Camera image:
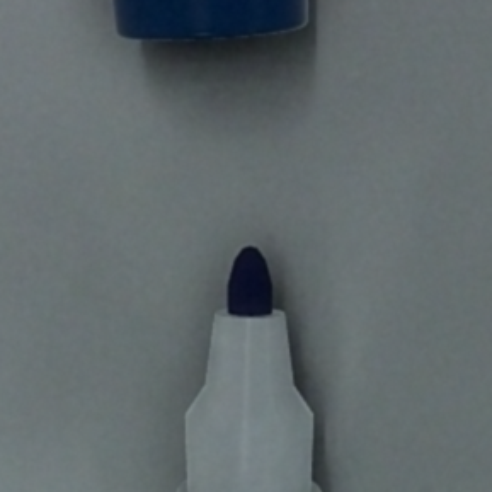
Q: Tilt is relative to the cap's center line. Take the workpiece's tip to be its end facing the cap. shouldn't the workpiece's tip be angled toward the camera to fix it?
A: yes
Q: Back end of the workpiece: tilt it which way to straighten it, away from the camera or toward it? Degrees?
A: Away from the camera, 10°
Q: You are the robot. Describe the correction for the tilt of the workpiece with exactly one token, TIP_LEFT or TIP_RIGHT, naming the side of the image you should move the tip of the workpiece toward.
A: TIP_LEFT
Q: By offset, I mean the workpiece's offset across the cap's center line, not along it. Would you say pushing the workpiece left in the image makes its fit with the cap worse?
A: No
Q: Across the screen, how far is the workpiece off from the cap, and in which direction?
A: 2.3 mm to the right
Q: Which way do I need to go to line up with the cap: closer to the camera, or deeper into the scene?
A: Deeper into the scene.
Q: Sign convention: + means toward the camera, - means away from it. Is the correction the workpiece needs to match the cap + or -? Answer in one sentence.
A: The correction is -.
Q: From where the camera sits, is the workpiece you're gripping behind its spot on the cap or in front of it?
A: In front
